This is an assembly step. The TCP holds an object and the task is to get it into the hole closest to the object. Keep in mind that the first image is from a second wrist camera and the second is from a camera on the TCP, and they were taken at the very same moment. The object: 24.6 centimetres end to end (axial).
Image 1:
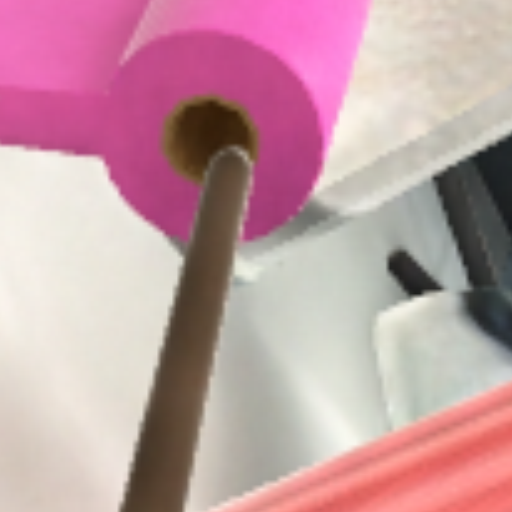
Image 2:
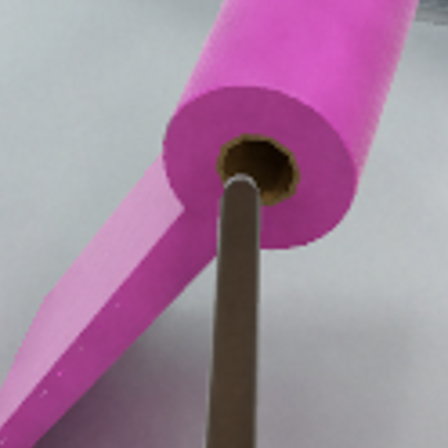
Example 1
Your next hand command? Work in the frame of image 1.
Swing the object's rear end 5.1 degrees left and 12.4 degrees to the near side, pivoting on its leading end. Move the object 2.5 mm left and 2.9 mm to the far side. Then guide it straight in.
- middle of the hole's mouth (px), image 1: (210, 141)
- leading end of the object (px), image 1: (232, 161)
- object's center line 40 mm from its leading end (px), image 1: (161, 473)
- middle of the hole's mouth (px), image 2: (258, 170)
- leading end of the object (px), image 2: (241, 186)
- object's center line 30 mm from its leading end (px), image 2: (232, 408)
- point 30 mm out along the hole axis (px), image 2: (187, 351)
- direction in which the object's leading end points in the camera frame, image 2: [0.02, -0.80, 0.60]
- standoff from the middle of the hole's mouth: 8.2 mm
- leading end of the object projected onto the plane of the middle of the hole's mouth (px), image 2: (259, 140)
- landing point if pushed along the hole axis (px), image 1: (246, 124)
